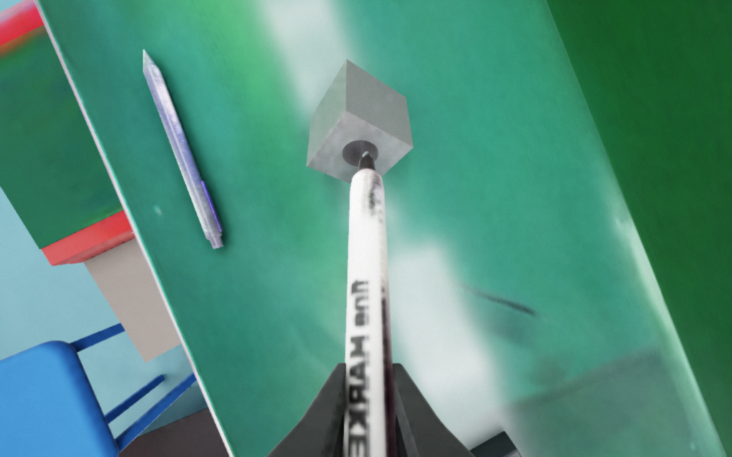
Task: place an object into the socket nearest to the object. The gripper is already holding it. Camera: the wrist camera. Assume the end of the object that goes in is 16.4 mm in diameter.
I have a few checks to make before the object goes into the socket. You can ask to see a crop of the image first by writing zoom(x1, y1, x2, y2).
zoom(270, 90, 440, 260)
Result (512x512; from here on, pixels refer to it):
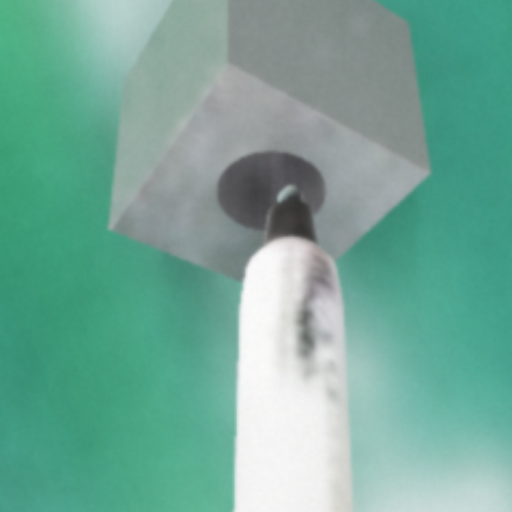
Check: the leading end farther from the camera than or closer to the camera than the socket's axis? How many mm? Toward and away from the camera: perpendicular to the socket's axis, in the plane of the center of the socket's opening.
closer, 3.5 mm
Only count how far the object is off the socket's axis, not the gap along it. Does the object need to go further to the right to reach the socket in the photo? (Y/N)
N
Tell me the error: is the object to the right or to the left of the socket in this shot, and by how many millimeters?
To the right, 3.4 millimeters
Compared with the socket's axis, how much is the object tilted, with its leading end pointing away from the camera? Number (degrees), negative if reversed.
0.9
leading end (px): (290, 189)
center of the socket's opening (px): (271, 193)
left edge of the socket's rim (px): (216, 194)
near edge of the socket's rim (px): (269, 151)
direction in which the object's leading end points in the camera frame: [-0.01, -0.86, 0.51]
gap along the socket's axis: 2.5 mm
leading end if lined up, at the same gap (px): (271, 203)
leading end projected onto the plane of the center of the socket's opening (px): (290, 178)
